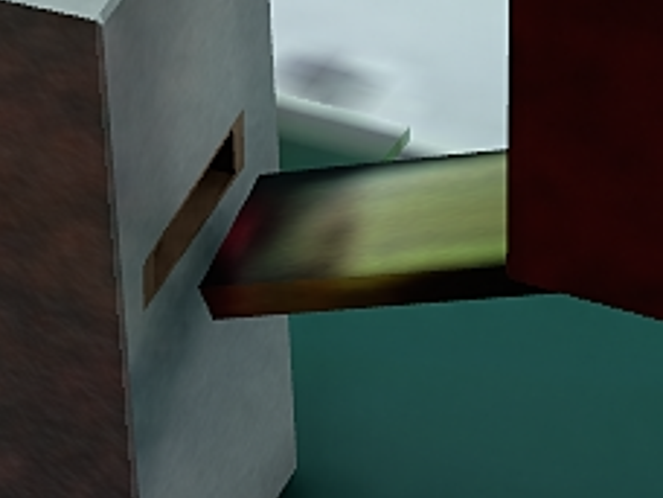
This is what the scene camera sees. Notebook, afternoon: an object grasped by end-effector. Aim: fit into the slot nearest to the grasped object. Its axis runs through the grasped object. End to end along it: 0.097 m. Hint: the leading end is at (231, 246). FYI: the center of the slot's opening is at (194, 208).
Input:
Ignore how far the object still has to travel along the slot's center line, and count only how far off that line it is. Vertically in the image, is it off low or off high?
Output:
Low
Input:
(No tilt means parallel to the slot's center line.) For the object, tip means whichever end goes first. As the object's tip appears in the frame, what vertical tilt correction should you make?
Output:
Tip tilted up
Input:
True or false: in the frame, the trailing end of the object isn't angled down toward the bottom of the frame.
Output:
True
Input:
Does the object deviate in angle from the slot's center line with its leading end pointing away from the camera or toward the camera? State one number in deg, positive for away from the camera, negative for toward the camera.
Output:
+14.1
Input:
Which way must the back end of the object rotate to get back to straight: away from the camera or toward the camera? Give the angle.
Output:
Away from the camera, 14.1°
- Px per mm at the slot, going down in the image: 10.3
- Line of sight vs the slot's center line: 69.5 degrees
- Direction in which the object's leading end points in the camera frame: [-0.82, 0.09, 0.57]
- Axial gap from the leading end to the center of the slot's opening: 3.7 mm
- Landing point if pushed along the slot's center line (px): (197, 238)
